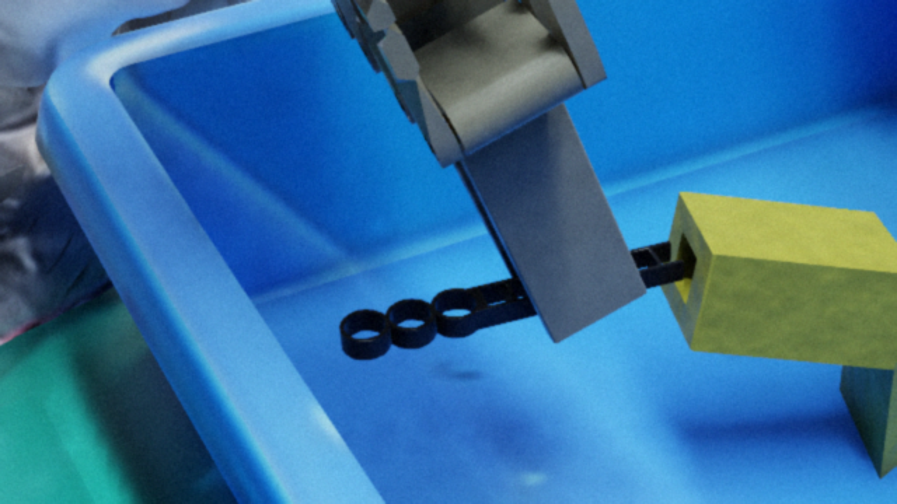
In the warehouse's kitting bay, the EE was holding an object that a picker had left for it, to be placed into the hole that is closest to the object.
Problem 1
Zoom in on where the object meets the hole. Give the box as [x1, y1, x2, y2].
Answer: [610, 180, 760, 330]
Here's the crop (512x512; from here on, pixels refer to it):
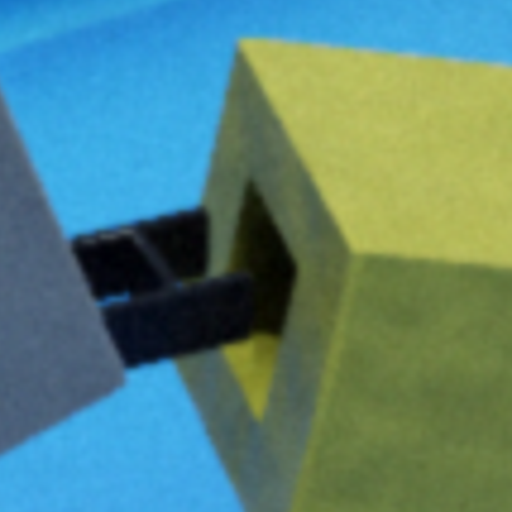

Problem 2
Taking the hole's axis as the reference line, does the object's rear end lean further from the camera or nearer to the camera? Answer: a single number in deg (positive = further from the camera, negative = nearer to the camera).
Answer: -3

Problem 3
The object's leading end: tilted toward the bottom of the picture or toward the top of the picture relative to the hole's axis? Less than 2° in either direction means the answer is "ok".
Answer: up

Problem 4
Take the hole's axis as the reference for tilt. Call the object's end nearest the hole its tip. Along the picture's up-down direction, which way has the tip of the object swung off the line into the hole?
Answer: Upward

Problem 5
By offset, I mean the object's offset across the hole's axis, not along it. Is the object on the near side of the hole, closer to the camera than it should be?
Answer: Yes

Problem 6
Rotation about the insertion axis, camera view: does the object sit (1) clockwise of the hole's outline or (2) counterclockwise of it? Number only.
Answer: 1

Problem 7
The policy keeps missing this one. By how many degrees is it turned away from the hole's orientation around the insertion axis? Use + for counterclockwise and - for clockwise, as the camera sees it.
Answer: -11°

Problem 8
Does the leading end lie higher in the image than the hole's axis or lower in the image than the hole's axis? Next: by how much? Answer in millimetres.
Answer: higher, 1.4 mm

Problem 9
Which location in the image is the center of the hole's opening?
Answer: x=254, y=298

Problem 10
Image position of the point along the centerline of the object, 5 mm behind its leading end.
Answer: x=147, y=291

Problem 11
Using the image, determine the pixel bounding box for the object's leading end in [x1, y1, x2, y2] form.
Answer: [202, 203, 253, 341]

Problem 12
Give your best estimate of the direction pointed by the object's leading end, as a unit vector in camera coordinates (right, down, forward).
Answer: [0.95, -0.22, 0.20]

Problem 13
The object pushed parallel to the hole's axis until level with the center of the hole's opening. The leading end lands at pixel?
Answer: x=269, y=276

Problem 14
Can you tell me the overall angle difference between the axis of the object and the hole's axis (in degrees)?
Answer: 19°
